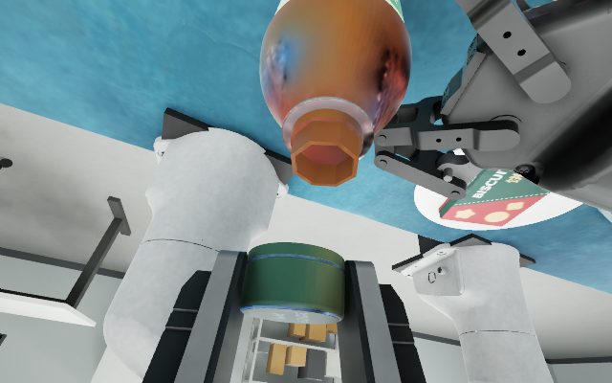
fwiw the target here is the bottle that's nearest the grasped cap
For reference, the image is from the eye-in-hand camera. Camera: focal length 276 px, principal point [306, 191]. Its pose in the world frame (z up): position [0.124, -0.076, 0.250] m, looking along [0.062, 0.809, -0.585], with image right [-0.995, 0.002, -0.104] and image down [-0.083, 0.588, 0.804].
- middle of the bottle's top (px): [324, 166]
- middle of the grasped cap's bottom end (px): [296, 259]
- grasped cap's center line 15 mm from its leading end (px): [291, 314]
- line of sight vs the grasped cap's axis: 72°
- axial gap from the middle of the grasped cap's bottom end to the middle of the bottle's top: 29.3 mm
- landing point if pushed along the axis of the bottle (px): [306, 182]
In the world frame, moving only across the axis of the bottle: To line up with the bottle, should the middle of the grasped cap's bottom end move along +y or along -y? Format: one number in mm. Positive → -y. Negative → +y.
9.5
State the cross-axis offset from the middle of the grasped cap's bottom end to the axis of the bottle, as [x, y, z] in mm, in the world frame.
[-5.8, -9.5, 0.0]
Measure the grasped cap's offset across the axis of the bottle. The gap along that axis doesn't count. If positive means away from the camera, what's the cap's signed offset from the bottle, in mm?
+9.7 mm
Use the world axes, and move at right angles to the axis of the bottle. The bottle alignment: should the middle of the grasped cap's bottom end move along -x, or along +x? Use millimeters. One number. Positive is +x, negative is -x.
-5.8
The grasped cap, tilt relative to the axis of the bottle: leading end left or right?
left
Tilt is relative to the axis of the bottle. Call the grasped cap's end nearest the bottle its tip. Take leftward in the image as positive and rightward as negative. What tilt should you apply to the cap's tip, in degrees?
-2°
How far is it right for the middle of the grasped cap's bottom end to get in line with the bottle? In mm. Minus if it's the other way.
5.3
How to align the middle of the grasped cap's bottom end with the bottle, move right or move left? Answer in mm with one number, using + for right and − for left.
5.3
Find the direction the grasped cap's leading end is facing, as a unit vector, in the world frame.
[0.03, -0.08, -1.00]
